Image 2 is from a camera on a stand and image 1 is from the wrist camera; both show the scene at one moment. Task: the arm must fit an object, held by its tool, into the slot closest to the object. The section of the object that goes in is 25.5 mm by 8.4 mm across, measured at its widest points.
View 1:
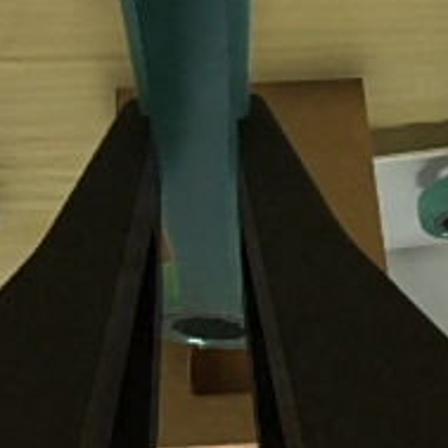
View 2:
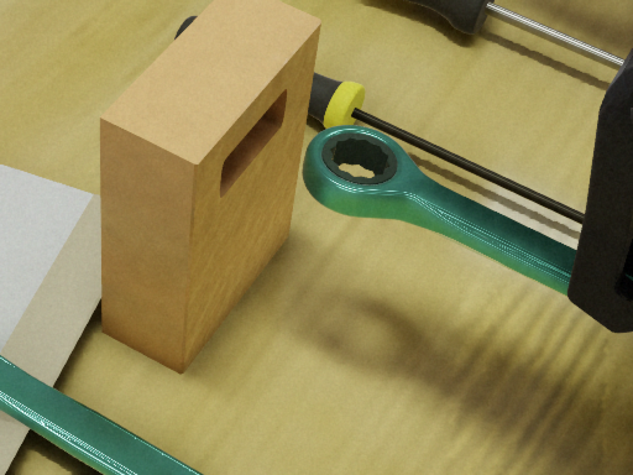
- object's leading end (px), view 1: x=213, y=327
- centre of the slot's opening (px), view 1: x=263, y=359
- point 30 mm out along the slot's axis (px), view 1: x=268, y=315
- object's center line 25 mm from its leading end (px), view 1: x=209, y=284
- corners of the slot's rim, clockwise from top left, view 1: x=186, y=330, x=337, y=323, x=343, y=389, x=188, y=396
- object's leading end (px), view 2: x=309, y=147
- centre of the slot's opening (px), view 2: x=254, y=142
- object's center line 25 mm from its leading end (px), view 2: x=402, y=192
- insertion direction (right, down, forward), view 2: [-0.87, -0.43, 0.23]
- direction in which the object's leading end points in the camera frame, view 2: [-0.87, -0.43, 0.22]
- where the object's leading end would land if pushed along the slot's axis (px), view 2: x=272, y=130
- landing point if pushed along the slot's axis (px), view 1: x=214, y=341

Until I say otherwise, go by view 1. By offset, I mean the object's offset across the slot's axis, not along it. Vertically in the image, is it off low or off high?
High

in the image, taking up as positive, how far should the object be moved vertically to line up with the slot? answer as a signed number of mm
-3.6 mm

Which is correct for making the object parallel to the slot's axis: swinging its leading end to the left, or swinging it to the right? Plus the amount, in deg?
0°

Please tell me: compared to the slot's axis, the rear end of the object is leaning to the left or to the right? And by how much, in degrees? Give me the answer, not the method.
0°

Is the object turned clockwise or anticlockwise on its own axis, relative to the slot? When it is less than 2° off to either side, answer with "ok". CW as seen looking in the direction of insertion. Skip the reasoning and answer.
clockwise

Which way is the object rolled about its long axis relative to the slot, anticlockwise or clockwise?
clockwise

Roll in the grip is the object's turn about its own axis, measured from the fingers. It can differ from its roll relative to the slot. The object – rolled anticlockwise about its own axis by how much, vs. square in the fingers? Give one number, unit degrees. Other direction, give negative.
-8

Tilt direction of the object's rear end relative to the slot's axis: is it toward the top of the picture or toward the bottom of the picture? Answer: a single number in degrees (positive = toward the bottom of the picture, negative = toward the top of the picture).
0

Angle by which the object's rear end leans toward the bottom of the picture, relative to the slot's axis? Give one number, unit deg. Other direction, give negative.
0

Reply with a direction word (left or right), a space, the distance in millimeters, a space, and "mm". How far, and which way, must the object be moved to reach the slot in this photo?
right 9.8 mm

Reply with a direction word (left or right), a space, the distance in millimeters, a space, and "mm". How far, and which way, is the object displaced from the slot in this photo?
left 9.8 mm

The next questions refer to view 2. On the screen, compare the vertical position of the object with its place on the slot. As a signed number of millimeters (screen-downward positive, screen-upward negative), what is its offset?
-4.6 mm
